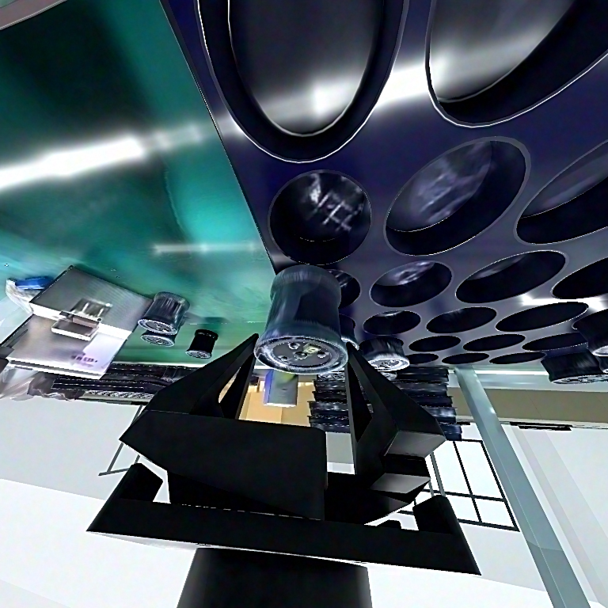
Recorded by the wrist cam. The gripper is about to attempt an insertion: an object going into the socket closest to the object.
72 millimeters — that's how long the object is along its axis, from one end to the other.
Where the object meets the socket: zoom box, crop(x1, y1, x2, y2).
crop(230, 230, 450, 450)
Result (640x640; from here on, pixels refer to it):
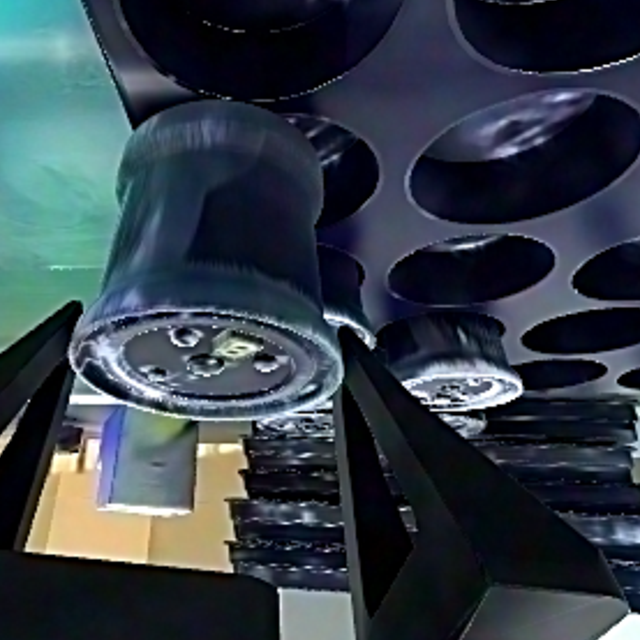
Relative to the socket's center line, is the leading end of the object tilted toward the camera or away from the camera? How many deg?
5 degrees away
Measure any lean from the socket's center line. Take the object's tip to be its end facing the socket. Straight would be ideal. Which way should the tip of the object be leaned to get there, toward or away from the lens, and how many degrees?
Toward the lens, 5°
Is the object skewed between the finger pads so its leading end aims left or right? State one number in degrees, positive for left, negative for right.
1
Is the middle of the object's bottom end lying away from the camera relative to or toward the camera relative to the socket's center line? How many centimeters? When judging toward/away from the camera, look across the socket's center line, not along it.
1.24 cm toward
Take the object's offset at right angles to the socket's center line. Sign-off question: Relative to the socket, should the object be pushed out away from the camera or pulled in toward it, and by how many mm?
Out away from the camera, 12.4 mm
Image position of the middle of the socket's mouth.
(279, 183)
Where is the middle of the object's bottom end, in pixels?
(220, 178)
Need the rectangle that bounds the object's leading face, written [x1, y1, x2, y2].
[120, 98, 321, 239]
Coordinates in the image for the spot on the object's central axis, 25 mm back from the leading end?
(215, 234)
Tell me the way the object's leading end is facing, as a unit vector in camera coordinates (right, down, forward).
[0.06, -0.77, 0.64]
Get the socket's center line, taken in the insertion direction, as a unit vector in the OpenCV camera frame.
[0.06, -0.82, 0.57]
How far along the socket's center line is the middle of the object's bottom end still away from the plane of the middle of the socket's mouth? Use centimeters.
0.83 cm
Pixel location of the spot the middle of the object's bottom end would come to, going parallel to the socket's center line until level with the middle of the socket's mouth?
(221, 161)
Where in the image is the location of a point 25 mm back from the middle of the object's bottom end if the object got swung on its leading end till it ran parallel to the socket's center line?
(216, 238)
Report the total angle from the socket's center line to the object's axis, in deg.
5
